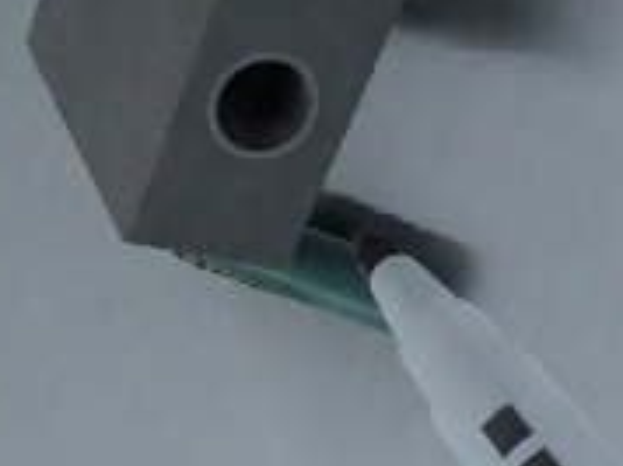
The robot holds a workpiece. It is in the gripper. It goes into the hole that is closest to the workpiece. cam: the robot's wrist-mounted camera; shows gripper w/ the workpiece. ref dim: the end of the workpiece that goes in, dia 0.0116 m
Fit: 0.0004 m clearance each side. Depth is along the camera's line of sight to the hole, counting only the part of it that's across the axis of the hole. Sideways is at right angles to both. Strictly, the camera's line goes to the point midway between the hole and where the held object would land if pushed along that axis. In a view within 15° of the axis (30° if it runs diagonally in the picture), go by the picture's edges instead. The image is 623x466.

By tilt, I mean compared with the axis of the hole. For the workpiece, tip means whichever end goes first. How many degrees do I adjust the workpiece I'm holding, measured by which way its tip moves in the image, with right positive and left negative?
2°
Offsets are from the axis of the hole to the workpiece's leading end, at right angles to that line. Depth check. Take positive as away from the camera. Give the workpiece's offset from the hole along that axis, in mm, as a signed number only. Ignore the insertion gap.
+1.7
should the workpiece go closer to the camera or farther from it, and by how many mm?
closer to the camera, 1.7 mm
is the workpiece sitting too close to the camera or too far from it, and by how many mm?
too far from the camera, 1.7 mm
